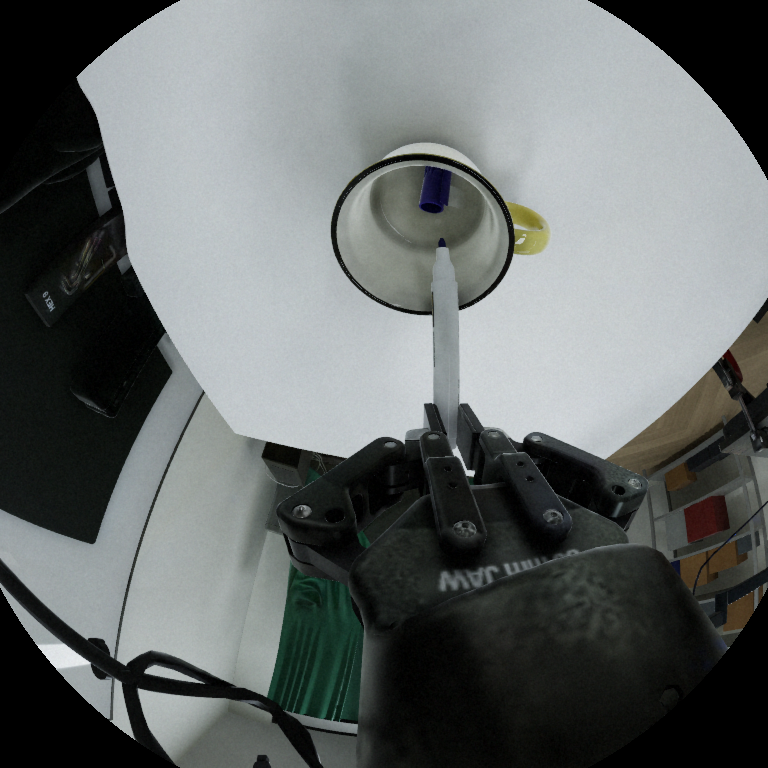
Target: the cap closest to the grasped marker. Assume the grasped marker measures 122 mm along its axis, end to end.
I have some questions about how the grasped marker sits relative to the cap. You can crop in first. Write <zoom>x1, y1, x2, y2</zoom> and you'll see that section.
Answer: <zoom>400, 180, 510, 290</zoom>
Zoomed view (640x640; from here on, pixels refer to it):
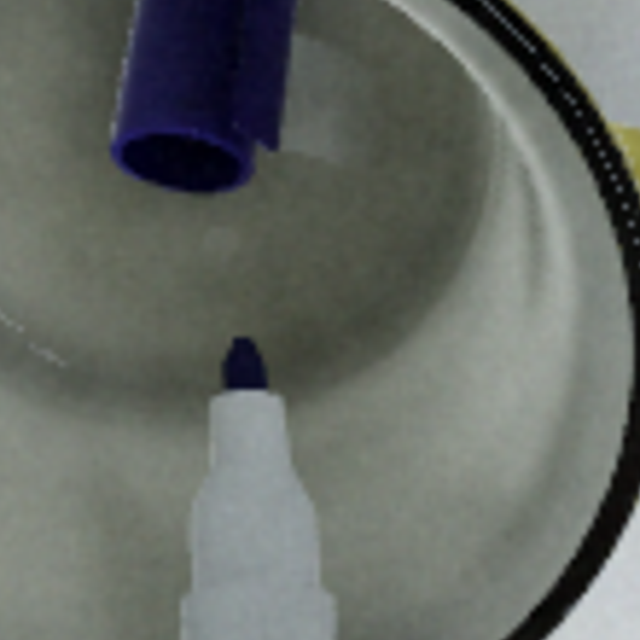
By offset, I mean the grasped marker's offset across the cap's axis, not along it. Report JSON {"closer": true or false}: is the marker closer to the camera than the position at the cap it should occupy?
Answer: {"closer": true}
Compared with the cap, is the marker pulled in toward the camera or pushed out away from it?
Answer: Pulled in
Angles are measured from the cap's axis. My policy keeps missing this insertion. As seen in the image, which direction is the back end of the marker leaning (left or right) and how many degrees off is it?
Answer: Right, 11 degrees
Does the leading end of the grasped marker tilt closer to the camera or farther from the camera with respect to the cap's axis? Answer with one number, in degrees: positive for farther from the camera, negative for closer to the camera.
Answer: 3
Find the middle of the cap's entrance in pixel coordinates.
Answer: [181, 162]
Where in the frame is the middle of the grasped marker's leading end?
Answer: [242, 336]
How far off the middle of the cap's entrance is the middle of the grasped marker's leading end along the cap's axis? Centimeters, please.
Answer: 2.19 cm
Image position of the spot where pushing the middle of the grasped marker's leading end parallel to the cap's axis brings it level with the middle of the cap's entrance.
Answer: [268, 154]
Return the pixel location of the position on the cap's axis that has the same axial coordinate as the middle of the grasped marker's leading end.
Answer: [152, 340]
